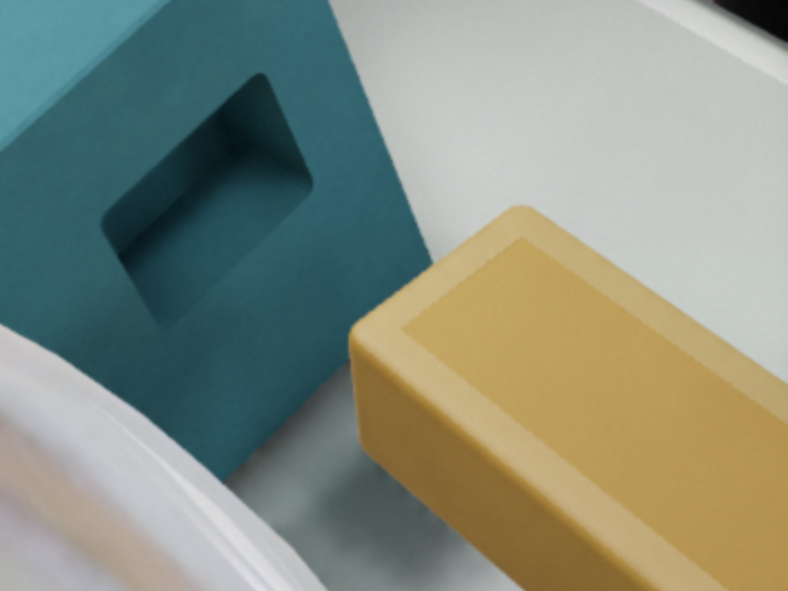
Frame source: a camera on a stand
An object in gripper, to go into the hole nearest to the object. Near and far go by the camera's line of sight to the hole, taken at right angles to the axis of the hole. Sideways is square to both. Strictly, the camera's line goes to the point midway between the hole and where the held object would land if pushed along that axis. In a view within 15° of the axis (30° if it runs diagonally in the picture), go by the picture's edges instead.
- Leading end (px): (432, 320)
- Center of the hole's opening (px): (211, 203)
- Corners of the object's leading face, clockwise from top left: (338, 328), (516, 191), (516, 314), (351, 444)
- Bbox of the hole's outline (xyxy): [96, 66, 316, 335]
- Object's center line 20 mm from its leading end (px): (577, 433)
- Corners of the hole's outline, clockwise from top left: (96, 220), (262, 66), (316, 188), (163, 335)
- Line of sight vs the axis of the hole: 49 degrees
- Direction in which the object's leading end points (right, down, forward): [-0.60, -0.51, 0.62]
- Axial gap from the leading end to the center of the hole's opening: 0.0337 m
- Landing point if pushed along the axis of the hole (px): (228, 194)
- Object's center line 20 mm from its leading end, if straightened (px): (579, 411)
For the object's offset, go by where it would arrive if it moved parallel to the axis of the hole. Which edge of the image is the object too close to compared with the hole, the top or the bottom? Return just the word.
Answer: top
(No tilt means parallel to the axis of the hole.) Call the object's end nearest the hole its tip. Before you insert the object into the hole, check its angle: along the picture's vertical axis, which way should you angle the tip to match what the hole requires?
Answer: Down
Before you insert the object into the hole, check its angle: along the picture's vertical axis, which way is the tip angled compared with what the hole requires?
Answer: Up
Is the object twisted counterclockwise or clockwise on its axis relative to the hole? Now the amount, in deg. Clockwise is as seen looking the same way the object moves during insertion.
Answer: 9 degrees clockwise
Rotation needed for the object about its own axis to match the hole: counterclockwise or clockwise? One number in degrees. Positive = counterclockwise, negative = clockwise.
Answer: +9
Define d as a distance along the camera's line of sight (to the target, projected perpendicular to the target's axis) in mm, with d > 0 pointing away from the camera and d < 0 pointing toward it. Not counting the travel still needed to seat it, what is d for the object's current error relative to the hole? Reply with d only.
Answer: 1.7
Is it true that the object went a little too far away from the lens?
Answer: Yes
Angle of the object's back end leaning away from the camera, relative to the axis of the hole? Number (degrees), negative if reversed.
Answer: +7
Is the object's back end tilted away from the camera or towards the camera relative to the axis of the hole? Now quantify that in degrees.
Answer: 7 degrees away
